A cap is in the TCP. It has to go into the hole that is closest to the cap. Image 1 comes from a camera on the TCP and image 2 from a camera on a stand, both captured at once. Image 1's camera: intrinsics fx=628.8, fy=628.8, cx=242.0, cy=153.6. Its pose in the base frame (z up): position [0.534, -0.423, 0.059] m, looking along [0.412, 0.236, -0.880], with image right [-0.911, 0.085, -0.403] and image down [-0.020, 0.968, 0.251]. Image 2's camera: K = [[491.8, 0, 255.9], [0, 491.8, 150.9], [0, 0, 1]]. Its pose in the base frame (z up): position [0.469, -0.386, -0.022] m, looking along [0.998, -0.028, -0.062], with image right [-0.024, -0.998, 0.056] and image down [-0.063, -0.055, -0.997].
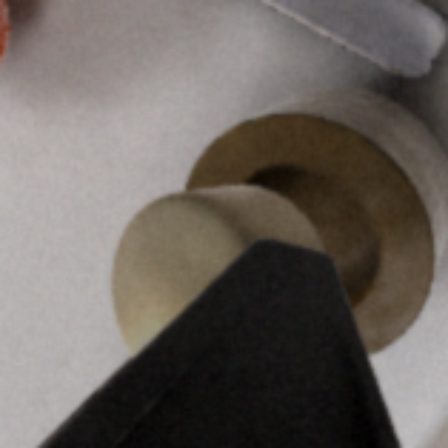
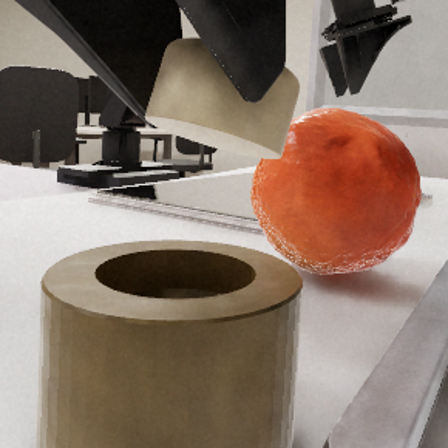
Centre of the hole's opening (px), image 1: [296, 245]
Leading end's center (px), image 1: [248, 277]
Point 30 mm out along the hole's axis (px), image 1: [236, 313]
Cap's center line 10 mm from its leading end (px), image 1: [211, 289]
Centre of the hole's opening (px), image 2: [177, 270]
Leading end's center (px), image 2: [213, 139]
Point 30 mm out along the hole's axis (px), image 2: [183, 134]
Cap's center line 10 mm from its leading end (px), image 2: [226, 95]
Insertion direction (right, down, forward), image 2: [-0.06, 1.00, 0.06]
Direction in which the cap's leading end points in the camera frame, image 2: [-0.27, 0.96, -0.12]
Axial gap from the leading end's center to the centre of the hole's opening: 29 mm
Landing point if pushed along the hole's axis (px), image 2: [206, 275]
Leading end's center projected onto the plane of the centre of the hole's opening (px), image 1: [306, 215]
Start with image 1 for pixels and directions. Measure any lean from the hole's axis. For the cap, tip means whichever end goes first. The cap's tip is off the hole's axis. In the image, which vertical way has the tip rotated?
Down
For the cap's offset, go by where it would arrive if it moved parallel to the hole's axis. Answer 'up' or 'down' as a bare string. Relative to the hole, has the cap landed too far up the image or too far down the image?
up
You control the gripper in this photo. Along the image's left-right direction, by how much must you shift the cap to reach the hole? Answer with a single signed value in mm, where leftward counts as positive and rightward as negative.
+2 mm
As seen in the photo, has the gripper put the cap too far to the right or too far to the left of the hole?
It has put it too far to the right.
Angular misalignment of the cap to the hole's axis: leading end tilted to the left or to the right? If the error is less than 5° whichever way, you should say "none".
Right
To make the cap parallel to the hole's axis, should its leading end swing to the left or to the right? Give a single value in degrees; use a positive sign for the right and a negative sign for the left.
-11
